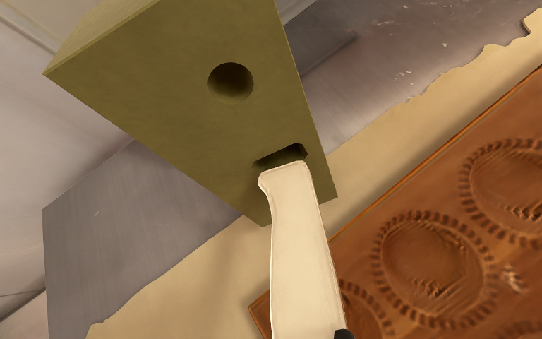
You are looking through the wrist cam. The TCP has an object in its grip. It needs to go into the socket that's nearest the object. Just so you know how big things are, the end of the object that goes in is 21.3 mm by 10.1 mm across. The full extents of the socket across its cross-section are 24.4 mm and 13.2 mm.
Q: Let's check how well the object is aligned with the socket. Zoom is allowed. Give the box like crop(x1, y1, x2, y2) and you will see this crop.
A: crop(130, 19, 450, 339)
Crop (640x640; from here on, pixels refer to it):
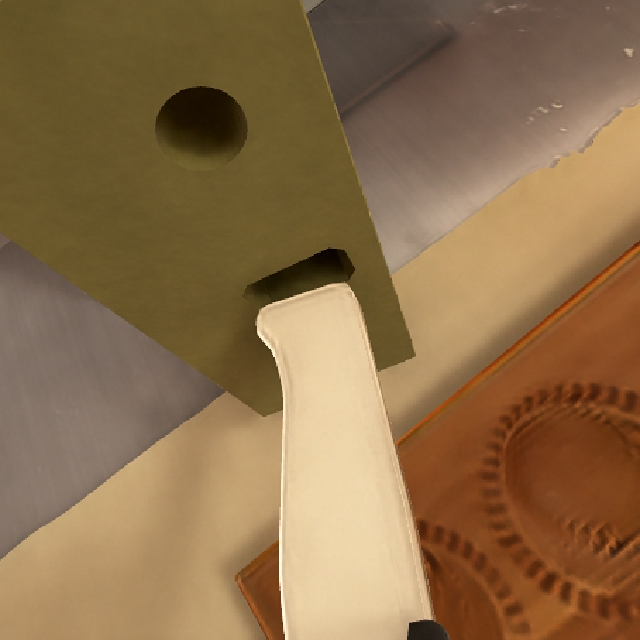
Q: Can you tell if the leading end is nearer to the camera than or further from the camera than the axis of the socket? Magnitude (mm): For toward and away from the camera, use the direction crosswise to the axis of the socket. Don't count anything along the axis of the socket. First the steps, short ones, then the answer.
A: Leading end at (307, 302), socket at (299, 282)
Gap along the axis ≈ 5.5 mm
Pushed straight in, it lands at (300, 282)
Its miss has a component of 0.3 px nearer to the camera
Scale that way ≈ 2.79 px/mm
Offset = 0.3 / 2.79 = 0.1 mm
Final answer: nearer, 0.1 mm
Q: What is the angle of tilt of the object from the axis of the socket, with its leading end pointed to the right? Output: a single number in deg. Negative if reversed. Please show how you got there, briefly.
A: Leading end at (307, 302)
50 mm back along its center line: (342, 577)
If it were straight, that would be at (400, 571)
The difference has a component of 54.8 px to the left
At about 7.14 px/mm, that's 54.8 / 7.14 = 7.7 mm
Its tail end leans asin(7.7 / 50) = 9° that way, so its leading end points to the right
Final answer: 9
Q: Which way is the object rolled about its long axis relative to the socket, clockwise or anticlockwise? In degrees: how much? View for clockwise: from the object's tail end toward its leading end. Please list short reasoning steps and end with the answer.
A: Across its leading end, its midline runs from (265, 315) to (352, 288)
Matched to the socket, that would run from (265, 315) to (352, 287)
So it's rolled about 0°
Final answer: 0 degrees
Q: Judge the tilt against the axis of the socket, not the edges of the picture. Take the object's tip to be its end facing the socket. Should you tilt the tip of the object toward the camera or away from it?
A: toward
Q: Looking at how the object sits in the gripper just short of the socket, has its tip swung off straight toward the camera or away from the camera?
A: Its tip has swung 7° away from the camera.
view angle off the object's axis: 48 degrees
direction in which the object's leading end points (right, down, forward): [-0.06, -0.74, 0.67]
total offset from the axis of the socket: 0.3 mm
